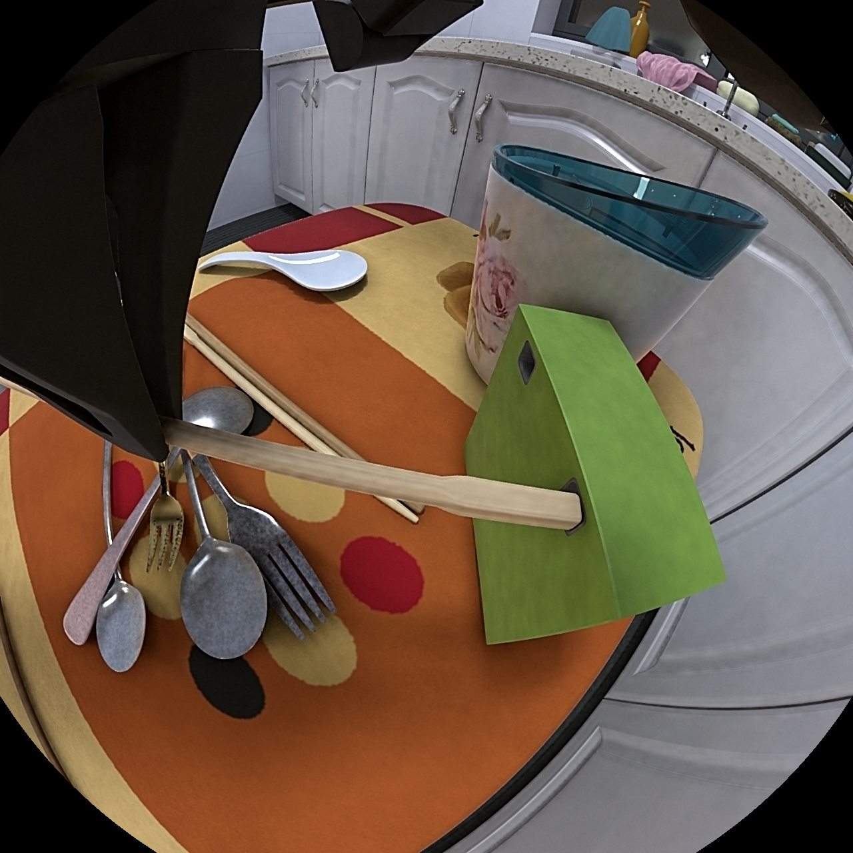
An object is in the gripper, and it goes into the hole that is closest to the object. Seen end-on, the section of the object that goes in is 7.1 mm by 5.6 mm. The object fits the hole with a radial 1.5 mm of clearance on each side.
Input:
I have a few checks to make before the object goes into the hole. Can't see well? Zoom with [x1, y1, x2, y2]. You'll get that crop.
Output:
[450, 430, 610, 590]
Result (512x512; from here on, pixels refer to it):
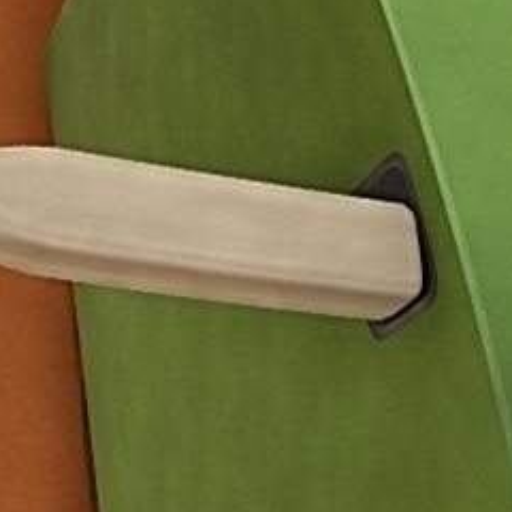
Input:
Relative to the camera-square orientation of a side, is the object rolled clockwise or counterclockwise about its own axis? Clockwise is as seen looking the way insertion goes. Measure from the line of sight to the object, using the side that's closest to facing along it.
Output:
Counterclockwise
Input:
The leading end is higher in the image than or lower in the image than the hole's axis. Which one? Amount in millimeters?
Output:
Lower, 1.3 mm
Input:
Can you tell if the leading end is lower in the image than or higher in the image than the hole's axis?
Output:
Lower
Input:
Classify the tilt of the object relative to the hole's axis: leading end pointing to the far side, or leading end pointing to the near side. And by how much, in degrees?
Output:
Near side, 2°
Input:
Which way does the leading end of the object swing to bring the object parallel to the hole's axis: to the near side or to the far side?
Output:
Far side
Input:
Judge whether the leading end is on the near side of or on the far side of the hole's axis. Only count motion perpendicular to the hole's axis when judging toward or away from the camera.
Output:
Near side
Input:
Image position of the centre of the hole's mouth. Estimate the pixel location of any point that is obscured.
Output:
(388, 247)
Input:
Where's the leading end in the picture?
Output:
(405, 264)
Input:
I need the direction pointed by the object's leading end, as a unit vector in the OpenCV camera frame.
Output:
[0.98, 0.19, 0.07]
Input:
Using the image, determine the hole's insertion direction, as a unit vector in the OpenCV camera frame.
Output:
[0.99, 0.04, 0.14]
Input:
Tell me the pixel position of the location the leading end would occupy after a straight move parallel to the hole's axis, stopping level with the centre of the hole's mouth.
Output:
(414, 263)
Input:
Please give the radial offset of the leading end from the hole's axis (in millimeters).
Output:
3.6 mm
